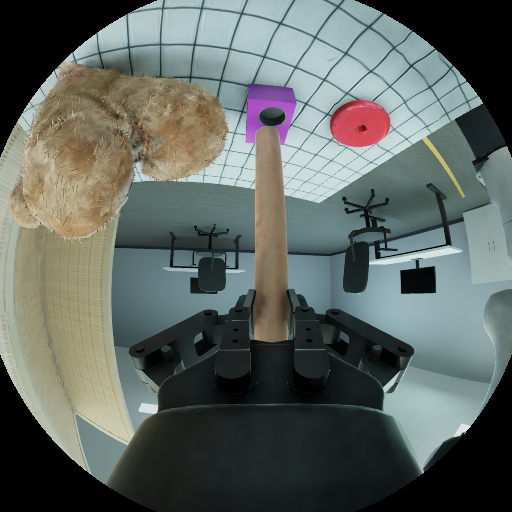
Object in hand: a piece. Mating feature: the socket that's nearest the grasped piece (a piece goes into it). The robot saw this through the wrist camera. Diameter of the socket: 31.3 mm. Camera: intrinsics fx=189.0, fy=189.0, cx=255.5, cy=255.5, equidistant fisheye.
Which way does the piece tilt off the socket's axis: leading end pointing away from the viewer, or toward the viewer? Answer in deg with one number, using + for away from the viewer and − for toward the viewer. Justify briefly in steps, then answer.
If it were straight, the piece would be seen about 45° from end-on
It's seen about 42° from end-on
Its tail end leans 45 - 42 = 3° toward the viewer, so its leading end points away from the viewer
Answer: 3
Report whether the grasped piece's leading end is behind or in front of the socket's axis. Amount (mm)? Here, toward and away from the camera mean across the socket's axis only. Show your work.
Leading end at (267, 134), socket at (272, 117)
Gap along the axis ≈ 23.6 mm
Pushed straight in, it lands at (266, 121)
Its miss has a component of 4.3 px away from the viewer
Scale that way ≈ 0.58 px/mm
Offset = 4.3 / 0.58 = 7.4 mm
Answer: behind, 7.4 mm
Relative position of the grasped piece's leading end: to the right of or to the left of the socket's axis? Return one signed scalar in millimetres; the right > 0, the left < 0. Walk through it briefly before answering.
Leading end at (267, 134), socket at (272, 117)
Gap along the axis ≈ 23.6 mm
Pushed straight in, it lands at (266, 121)
Its miss has a component of 6.0 px to the left
Scale that way ≈ 0.83 px/mm
Offset = 6.0 / 0.83 = 7.2 mm
Answer: -7.2
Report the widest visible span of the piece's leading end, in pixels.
24 px
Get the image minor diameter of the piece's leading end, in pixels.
16 px
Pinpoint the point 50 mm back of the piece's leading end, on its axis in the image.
(268, 165)
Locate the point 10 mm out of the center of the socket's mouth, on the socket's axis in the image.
(272, 122)
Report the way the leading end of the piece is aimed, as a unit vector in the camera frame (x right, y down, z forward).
[0.00, -0.98, 0.19]
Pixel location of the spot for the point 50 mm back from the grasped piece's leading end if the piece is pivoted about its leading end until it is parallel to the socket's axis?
(268, 167)
